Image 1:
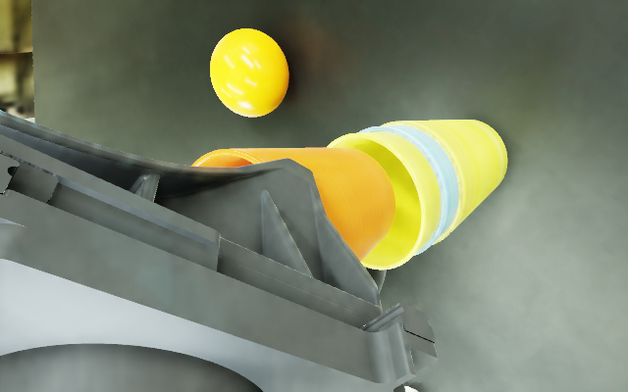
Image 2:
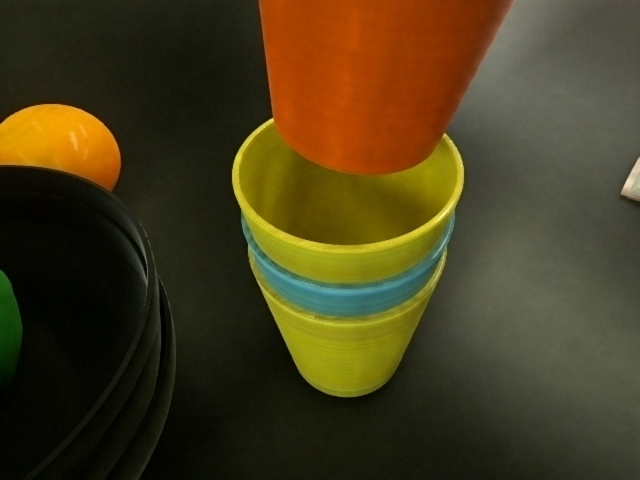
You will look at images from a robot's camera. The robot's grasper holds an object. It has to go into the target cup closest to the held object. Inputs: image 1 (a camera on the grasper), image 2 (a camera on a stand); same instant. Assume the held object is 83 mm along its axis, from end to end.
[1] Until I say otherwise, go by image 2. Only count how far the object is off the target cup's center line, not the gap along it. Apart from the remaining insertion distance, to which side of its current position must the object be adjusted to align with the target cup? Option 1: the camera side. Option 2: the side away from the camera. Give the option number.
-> 1
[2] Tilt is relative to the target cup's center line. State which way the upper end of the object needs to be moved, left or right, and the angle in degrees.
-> Left, 8 degrees
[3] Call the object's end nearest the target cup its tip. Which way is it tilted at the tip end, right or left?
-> left
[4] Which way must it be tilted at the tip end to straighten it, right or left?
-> right
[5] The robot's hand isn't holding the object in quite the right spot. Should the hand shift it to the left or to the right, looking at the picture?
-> It should shift it to the left.
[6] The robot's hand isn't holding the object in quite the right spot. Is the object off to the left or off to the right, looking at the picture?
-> It's off to the right.
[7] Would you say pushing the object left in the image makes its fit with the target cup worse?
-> No
